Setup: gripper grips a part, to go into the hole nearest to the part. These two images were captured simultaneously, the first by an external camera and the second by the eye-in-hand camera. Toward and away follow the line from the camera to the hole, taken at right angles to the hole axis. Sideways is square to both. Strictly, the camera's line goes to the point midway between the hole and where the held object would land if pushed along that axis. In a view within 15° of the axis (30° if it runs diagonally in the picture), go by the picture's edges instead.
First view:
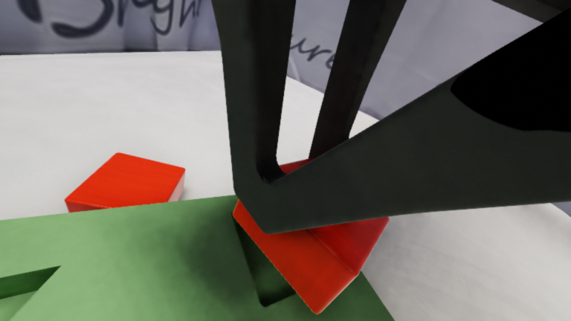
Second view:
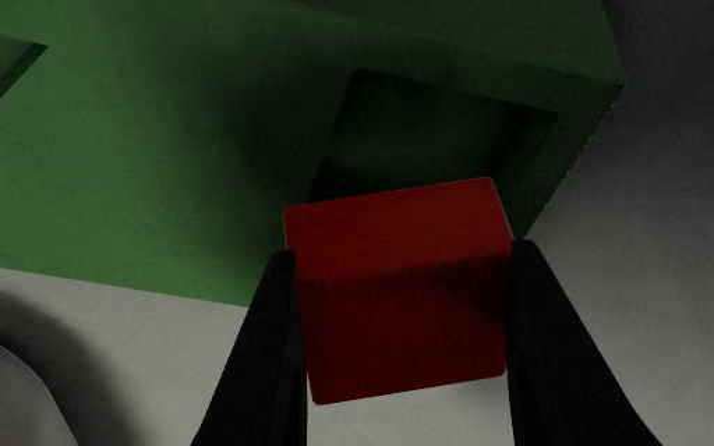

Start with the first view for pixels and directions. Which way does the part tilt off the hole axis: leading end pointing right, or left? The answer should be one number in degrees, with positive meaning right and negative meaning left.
-1

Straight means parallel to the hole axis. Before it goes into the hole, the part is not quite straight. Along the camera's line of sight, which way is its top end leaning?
Away from the camera

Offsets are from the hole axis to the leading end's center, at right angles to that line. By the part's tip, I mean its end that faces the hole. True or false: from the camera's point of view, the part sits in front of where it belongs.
True

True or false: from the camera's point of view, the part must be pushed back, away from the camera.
True

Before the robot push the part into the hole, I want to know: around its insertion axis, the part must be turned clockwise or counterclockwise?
Clockwise

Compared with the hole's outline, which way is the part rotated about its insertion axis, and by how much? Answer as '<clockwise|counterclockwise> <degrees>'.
counterclockwise 20
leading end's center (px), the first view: (301, 233)
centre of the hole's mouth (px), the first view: (286, 240)
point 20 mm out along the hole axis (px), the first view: (308, 205)
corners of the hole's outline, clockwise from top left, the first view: (230, 210), (301, 200), (345, 271), (261, 308)
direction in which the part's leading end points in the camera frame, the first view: [-0.41, 0.80, 0.43]
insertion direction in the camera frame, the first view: [-0.34, 0.77, 0.54]
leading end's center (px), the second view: (391, 258)
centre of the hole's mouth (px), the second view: (424, 167)
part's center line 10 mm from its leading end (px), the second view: (402, 307)
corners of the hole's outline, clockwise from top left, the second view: (354, 66), (562, 113), (480, 247), (301, 214)
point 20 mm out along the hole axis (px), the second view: (431, 259)
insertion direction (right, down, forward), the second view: [-0.01, -0.75, 0.66]
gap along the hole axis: 15.6 mm
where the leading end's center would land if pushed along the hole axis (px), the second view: (388, 188)
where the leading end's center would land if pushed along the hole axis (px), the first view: (284, 260)

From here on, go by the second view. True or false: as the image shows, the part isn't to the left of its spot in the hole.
False
